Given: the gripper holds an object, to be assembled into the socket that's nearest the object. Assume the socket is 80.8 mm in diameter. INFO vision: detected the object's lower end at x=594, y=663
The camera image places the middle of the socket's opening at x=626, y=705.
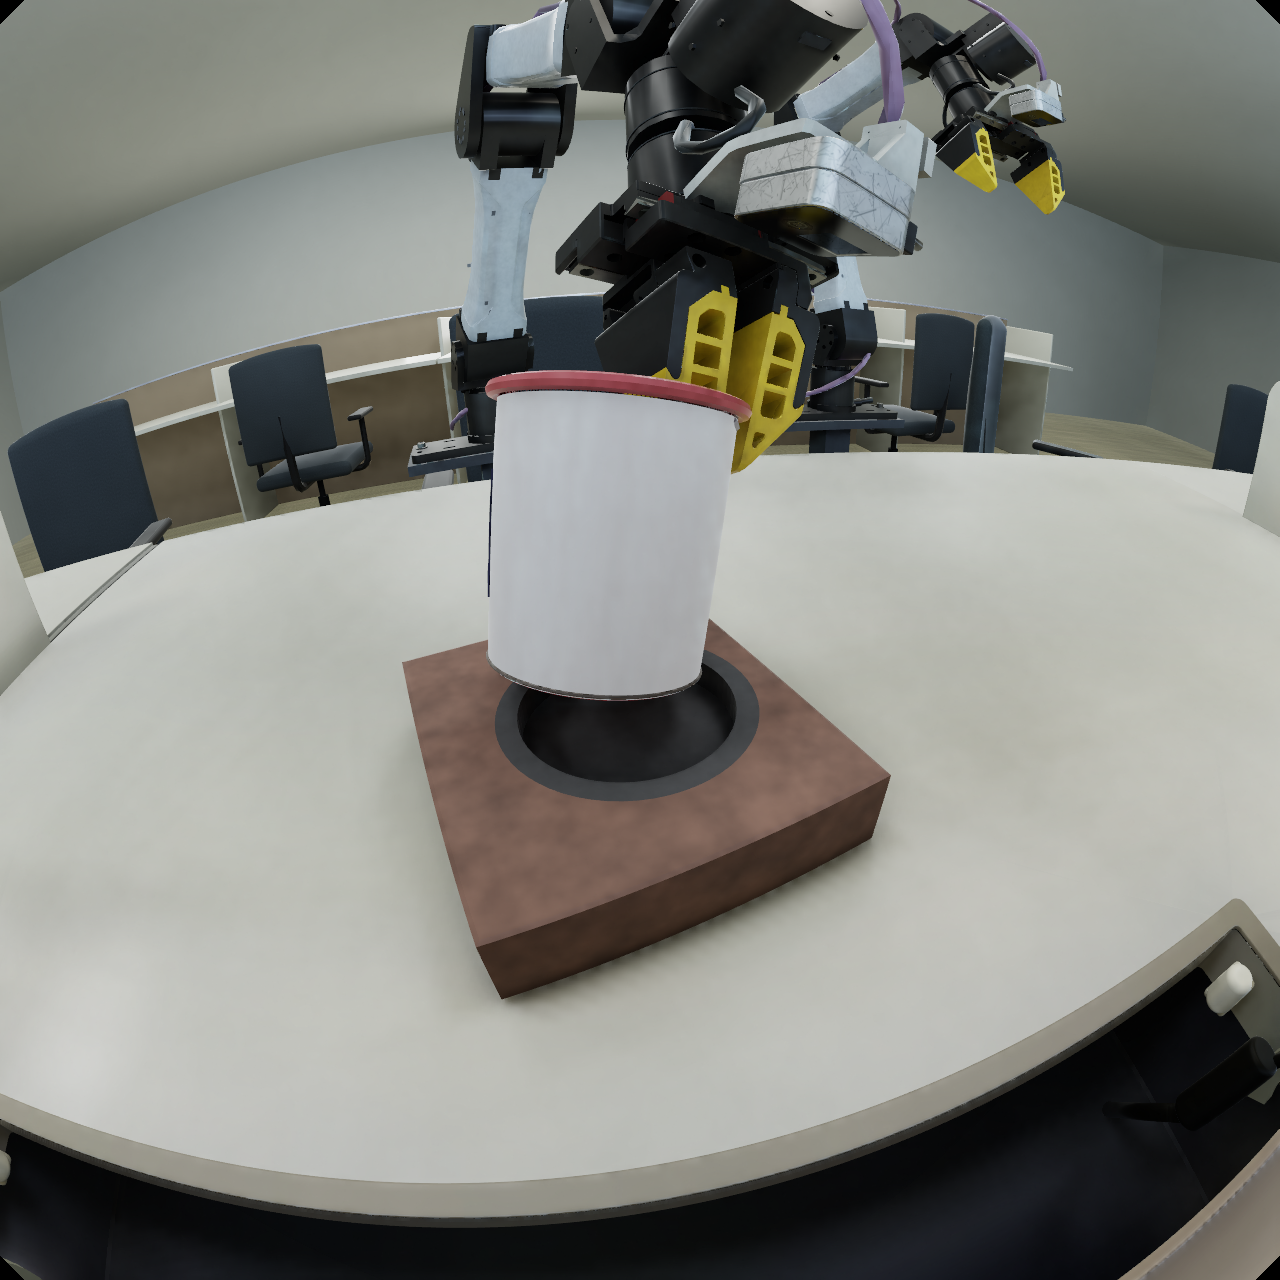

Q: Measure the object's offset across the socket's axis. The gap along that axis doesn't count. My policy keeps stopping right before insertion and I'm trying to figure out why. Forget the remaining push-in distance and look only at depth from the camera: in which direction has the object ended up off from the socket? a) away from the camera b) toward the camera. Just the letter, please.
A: a
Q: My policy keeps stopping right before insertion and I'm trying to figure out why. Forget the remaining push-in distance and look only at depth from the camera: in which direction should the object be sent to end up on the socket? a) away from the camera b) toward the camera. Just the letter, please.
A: b
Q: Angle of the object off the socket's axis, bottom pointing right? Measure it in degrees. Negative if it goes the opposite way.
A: -9
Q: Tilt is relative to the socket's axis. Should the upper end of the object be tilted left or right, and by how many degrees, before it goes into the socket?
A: Left, 9 degrees
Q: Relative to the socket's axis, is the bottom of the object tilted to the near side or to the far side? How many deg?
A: near side, 15 degrees
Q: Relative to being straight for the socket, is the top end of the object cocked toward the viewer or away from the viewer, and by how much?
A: Away from the viewer, 15°
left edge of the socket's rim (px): x=517, y=713
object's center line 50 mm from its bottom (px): x=605, y=528
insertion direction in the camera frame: [0.04, 0.86, 0.52]
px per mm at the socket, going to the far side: 1.6
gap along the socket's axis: 12.2 mm
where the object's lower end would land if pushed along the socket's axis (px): x=596, y=689
